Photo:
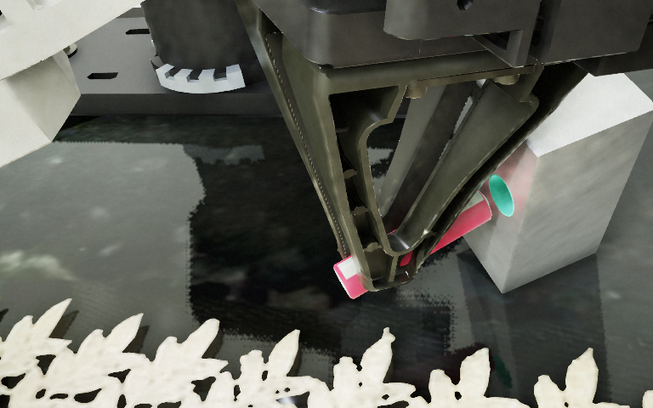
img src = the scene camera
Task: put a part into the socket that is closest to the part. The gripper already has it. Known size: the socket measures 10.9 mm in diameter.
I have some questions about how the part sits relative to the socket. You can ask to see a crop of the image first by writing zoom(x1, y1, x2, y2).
zoom(430, 140, 530, 240)
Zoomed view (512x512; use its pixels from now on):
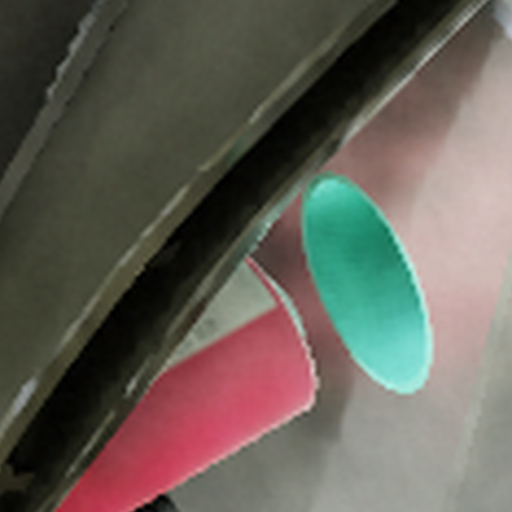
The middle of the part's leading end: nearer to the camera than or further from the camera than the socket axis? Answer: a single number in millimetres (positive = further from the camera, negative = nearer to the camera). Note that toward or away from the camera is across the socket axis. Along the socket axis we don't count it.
6
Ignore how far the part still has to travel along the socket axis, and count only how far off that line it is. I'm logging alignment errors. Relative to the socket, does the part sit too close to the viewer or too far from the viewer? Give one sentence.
It sits too far from the viewer.
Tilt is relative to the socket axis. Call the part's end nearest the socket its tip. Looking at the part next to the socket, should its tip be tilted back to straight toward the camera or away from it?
Its tip should be tilted back away from the camera.
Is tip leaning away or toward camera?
toward
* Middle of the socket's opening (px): (364, 282)
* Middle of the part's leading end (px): (283, 307)
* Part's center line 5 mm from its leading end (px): (201, 354)
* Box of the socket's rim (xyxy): [305, 181, 426, 384]
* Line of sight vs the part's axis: 74°
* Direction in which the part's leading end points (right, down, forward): [0.87, -0.49, 0.09]
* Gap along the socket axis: 2 mm
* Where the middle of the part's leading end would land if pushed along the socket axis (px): (313, 294)
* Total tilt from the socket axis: 10°
